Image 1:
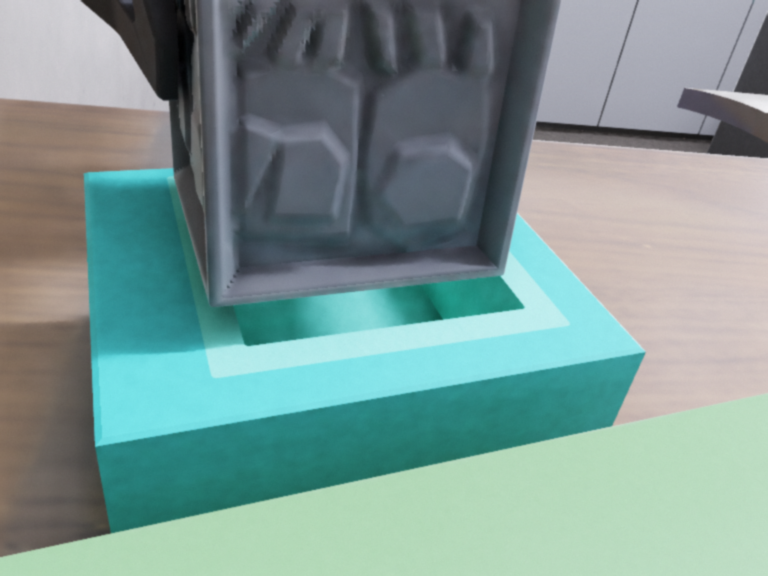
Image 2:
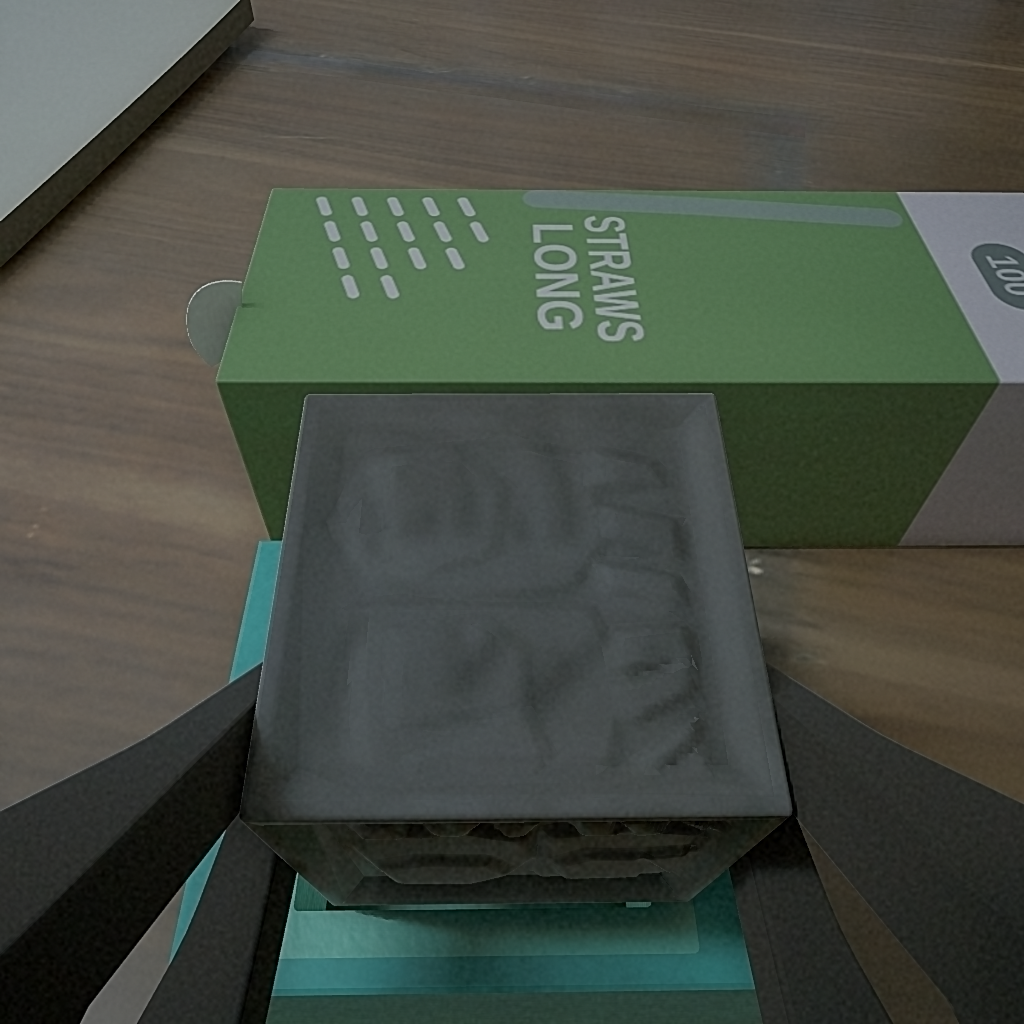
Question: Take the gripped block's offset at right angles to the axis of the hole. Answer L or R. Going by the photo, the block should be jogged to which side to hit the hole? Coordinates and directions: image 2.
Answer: L
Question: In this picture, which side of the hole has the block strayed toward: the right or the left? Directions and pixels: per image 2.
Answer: It has strayed toward the right.
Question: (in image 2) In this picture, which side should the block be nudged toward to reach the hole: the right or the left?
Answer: It should be nudged toward the left.
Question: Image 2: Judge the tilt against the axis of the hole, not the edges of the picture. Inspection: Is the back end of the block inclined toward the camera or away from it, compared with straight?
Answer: The back end is inclined 6° toward the camera.
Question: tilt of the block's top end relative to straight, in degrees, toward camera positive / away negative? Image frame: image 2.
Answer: +6°
